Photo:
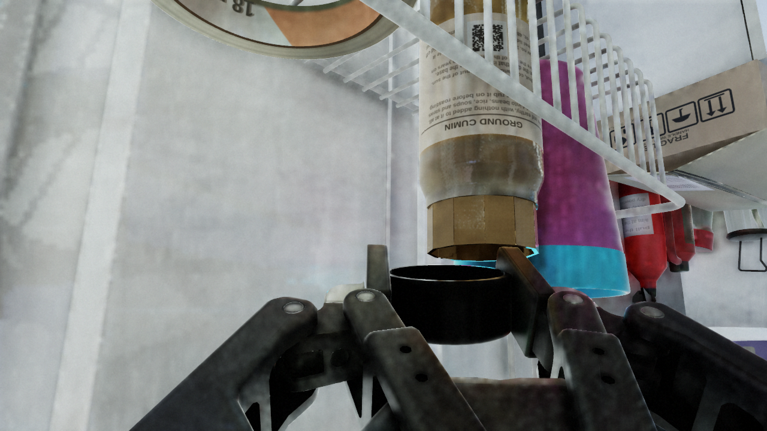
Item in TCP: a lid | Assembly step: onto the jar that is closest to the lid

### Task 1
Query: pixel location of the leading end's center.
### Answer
[446, 271]
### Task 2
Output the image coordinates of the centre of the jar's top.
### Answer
[482, 254]
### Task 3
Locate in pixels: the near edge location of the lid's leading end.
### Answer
[443, 281]
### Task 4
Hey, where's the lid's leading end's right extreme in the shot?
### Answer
[511, 272]
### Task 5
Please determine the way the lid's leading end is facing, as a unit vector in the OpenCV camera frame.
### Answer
[-0.01, -1.00, -0.01]
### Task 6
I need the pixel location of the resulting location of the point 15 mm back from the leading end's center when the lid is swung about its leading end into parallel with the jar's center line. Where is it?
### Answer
[446, 316]
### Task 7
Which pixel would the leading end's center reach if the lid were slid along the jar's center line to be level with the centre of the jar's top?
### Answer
[446, 252]
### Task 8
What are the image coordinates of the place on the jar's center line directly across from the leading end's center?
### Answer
[482, 272]
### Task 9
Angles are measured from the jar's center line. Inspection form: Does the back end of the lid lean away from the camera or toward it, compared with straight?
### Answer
The back end leans 14° away from the camera.
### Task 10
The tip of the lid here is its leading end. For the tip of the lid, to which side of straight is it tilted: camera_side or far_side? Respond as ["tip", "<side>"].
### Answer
["tip", "camera_side"]
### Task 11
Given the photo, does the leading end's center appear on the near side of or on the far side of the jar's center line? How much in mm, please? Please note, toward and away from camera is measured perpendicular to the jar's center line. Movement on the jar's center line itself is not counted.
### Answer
Can't tell exactly from this view: somewhere between 9.0 mm to the near side and 1.0 mm to the far side. I'd look again from closer, or from another side.
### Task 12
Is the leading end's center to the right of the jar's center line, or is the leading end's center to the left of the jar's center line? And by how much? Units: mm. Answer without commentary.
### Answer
left, 12.5 mm
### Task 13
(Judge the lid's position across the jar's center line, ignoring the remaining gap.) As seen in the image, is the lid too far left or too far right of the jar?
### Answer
Too far left
